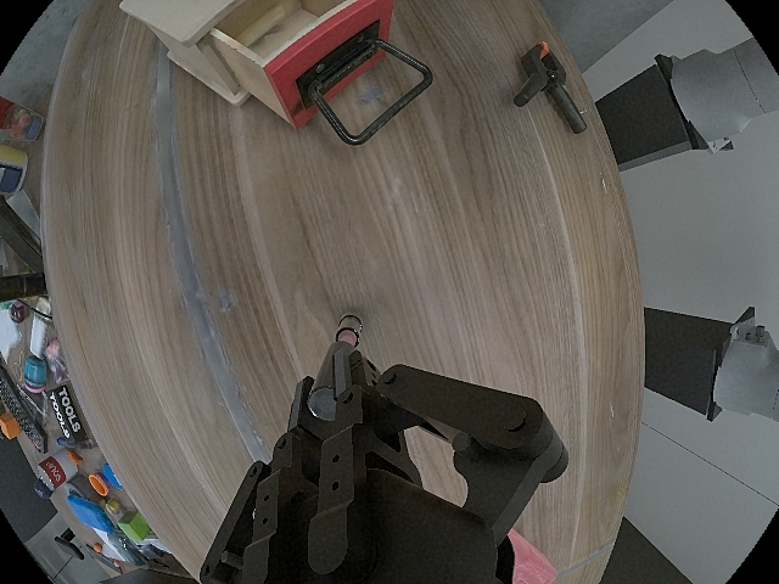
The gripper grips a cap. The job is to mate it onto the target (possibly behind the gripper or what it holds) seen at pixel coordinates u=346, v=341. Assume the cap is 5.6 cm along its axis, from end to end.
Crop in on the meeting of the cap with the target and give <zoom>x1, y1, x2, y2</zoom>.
<zoom>270, 270, 400, 400</zoom>
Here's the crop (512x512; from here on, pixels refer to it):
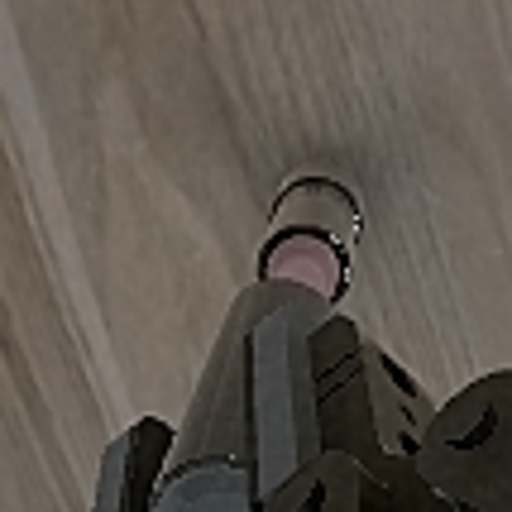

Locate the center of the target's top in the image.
(301, 281)

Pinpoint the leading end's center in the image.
(282, 335)

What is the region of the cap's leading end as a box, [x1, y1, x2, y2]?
[221, 278, 343, 391]

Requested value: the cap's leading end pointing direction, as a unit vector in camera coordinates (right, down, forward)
[-0.04, -0.19, 0.98]

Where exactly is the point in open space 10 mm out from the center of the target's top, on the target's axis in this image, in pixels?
(297, 296)

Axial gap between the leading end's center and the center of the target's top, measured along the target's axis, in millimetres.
Hard to tell when looking along the axis: roughly 0 to 18 mm. A look from the side would settle it.

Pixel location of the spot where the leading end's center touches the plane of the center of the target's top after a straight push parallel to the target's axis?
(288, 312)

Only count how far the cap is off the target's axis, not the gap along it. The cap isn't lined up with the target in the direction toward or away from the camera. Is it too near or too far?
Too far

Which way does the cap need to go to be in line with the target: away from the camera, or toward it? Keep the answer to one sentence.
It needs to go toward the camera.

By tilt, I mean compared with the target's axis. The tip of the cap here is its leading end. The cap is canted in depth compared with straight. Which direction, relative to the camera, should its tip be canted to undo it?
Away from the camera

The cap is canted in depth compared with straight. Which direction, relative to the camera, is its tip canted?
Toward the camera
